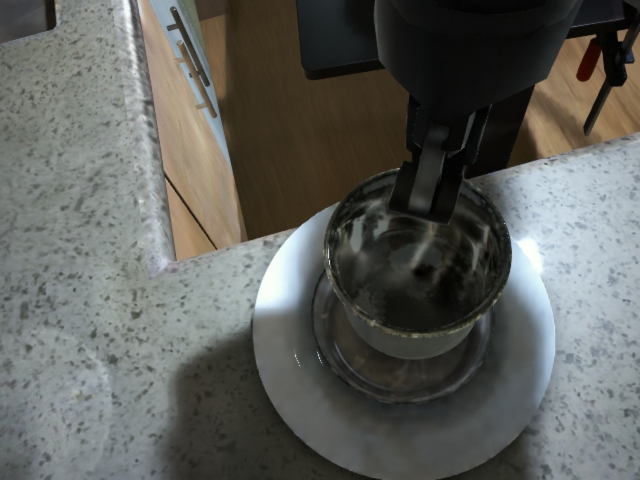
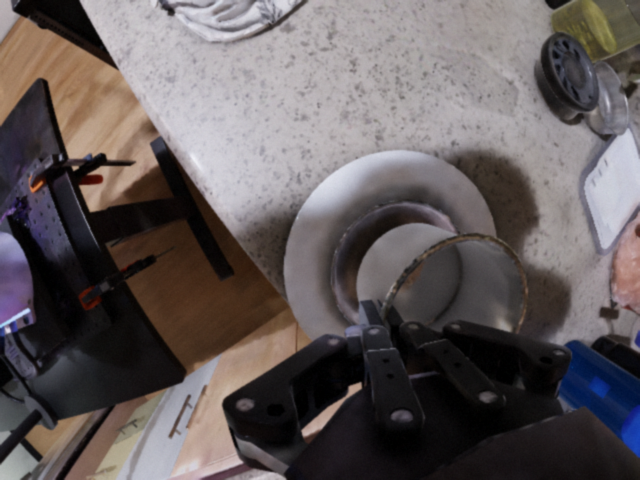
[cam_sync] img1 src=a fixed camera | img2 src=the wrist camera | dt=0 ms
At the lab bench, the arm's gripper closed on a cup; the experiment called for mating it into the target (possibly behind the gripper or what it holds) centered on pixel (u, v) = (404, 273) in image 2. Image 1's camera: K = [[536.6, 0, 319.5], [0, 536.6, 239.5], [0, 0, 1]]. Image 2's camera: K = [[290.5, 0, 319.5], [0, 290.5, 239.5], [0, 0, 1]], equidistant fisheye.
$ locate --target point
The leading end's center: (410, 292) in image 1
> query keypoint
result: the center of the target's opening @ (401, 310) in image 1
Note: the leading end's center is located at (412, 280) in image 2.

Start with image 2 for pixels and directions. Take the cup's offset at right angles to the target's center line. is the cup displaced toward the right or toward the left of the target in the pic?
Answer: toward the left
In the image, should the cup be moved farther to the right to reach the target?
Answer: Yes
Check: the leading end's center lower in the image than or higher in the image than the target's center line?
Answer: Higher
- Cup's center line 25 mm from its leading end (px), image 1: (411, 279)
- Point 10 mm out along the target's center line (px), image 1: (401, 306)
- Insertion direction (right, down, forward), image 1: [0.11, 0.42, 0.90]
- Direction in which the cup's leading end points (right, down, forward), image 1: [0.12, 0.41, 0.91]
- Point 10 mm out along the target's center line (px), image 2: (407, 277)
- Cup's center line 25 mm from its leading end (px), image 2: (424, 291)
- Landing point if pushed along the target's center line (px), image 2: (399, 269)
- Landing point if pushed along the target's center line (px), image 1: (408, 306)
